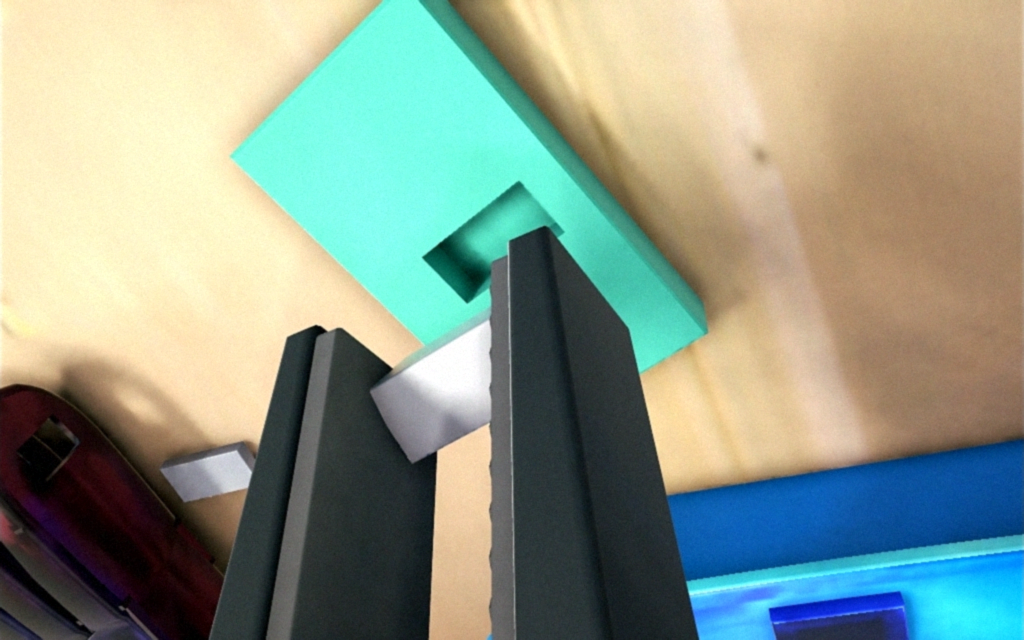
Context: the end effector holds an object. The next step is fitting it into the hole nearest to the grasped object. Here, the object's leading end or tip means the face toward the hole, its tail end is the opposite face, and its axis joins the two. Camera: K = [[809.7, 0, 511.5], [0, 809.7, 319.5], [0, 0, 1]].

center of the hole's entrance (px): (491, 245)
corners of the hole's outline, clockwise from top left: (421, 257), (518, 180), (565, 232), (467, 303)
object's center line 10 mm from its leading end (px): (459, 385)
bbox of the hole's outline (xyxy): [421, 180, 565, 303]
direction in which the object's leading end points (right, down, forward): [0.29, -0.30, 0.91]

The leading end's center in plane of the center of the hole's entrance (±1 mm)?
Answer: no
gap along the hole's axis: 31 mm
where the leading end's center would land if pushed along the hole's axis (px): (516, 243)
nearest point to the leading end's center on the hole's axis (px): (456, 356)

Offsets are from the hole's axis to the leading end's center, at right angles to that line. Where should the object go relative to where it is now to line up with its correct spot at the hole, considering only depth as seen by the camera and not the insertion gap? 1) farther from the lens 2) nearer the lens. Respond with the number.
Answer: 1

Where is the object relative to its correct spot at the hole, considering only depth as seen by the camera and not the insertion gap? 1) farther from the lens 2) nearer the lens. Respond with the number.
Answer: 2

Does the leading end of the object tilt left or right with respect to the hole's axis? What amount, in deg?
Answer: right, 13°

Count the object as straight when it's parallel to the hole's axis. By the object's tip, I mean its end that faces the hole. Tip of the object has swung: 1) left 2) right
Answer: 2

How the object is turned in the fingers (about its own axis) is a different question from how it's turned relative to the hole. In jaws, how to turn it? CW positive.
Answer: +9°

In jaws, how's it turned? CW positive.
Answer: -9°

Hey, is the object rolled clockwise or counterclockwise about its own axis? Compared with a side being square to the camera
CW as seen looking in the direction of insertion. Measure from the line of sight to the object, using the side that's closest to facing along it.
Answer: clockwise

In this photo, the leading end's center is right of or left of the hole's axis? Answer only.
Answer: right

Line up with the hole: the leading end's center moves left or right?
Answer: left

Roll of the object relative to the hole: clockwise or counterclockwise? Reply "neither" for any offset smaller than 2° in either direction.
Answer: clockwise

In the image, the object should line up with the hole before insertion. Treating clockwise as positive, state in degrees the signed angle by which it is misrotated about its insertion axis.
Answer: +4°

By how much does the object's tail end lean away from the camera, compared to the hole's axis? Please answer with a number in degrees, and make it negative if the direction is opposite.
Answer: -10

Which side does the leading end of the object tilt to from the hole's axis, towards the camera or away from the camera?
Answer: away
